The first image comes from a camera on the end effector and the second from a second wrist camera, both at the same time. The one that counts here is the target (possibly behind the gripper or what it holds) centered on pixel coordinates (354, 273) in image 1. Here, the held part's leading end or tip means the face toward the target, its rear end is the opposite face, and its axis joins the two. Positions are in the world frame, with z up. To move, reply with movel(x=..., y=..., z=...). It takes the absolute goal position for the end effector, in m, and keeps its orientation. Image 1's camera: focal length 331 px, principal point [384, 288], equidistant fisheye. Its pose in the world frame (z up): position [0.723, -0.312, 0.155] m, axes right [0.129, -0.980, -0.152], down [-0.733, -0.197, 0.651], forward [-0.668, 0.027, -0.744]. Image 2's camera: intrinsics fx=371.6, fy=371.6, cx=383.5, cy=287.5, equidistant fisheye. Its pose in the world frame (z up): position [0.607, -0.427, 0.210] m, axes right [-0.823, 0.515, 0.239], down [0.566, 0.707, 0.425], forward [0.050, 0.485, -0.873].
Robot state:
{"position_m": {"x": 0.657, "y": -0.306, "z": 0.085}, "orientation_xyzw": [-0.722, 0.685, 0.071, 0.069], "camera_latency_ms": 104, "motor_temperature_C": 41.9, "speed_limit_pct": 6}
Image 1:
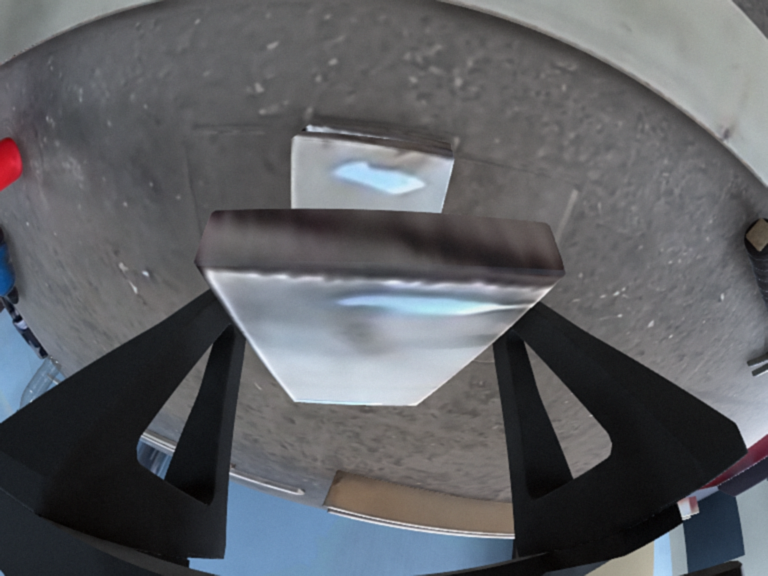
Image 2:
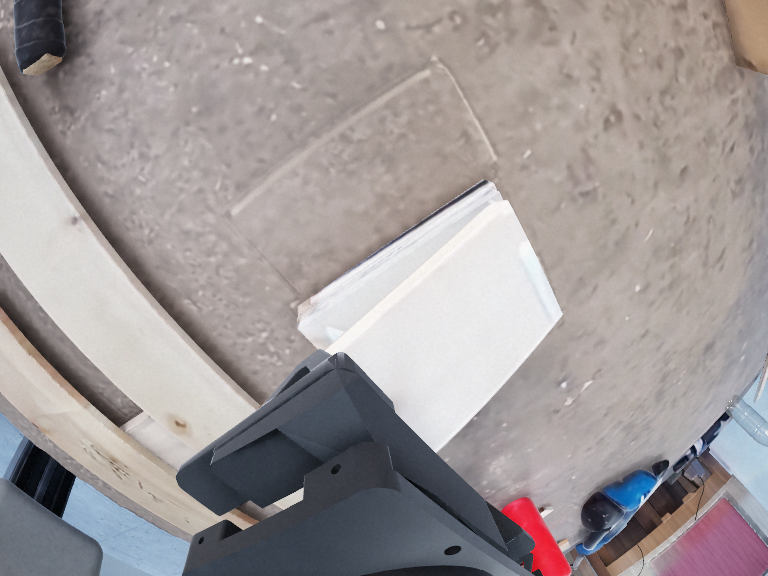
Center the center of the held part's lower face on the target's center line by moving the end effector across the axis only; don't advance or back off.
movel(x=0.640, y=-0.291, z=0.085)
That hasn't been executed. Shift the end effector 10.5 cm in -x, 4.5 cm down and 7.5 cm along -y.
movel(x=0.552, y=-0.381, z=0.040)
